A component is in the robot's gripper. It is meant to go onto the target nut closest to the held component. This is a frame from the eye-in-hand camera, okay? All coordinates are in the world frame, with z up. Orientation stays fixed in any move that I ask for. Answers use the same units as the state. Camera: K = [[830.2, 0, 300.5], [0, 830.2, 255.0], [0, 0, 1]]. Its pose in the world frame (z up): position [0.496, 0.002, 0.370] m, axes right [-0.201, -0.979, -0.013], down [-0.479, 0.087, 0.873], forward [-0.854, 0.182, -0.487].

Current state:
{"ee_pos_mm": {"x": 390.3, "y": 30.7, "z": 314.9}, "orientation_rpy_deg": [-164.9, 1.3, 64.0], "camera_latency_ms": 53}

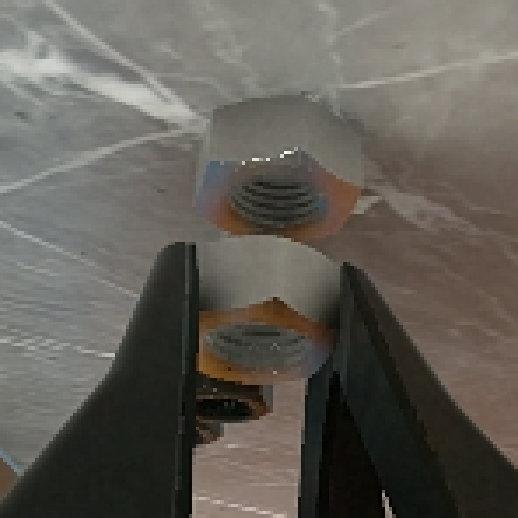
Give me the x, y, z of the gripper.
{"x": 390.3, "y": 30.7, "z": 314.9}
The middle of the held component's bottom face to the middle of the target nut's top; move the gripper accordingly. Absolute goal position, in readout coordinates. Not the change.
{"x": 392.1, "y": 28.1, "z": 303.8}
